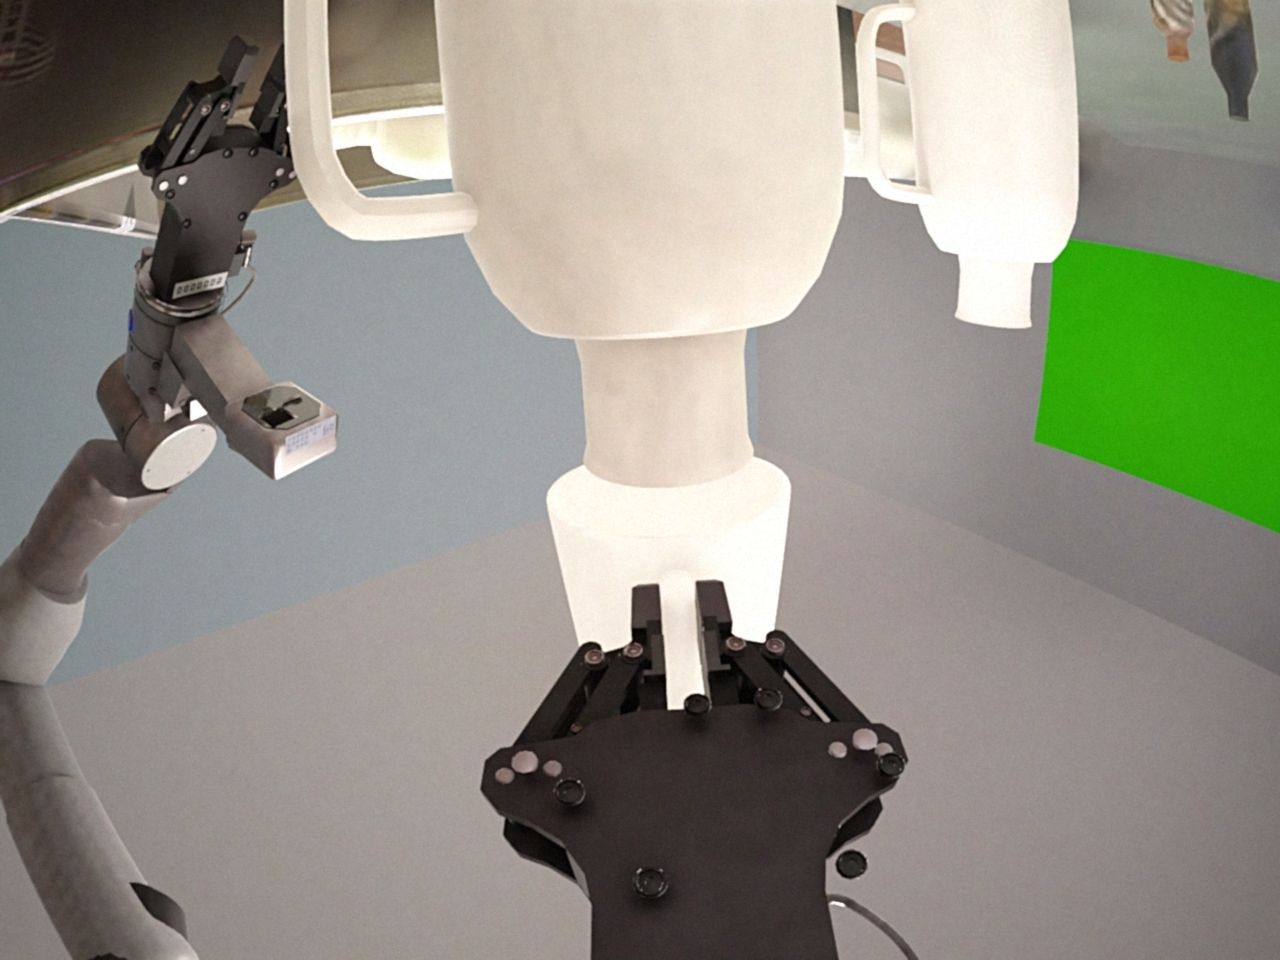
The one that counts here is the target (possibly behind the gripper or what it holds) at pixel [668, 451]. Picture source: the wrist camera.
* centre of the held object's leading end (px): x=668, y=485
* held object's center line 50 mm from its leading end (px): x=674, y=599
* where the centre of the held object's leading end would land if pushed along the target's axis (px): x=666, y=451
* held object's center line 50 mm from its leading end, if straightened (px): x=674, y=594
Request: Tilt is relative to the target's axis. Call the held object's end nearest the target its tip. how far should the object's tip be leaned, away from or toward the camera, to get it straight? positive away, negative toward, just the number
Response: -4°
